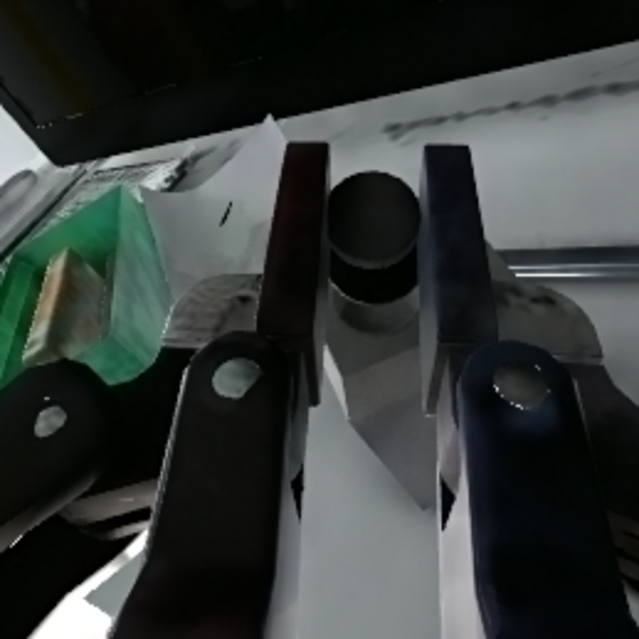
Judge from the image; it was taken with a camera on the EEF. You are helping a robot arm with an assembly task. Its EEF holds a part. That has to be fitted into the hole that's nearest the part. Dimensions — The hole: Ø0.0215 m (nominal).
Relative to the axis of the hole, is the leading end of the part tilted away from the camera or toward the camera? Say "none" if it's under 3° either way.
Away
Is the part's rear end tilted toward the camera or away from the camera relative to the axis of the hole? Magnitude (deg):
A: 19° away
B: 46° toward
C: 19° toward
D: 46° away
C
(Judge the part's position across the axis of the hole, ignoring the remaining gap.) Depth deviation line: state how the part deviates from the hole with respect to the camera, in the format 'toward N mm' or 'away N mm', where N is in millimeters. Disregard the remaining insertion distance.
toward 10.5 mm
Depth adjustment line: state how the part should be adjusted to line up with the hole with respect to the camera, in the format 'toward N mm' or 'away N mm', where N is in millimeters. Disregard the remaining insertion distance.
away 10.5 mm
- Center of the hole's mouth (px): (375, 295)
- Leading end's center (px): (374, 257)
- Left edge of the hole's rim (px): (332, 297)
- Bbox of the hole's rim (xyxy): [332, 261, 419, 333]
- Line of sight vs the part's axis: 19°
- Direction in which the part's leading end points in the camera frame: [0.12, 0.39, 0.91]
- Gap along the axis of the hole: 28.9 mm
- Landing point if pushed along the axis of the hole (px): (379, 332)
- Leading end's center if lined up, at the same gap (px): (371, 218)
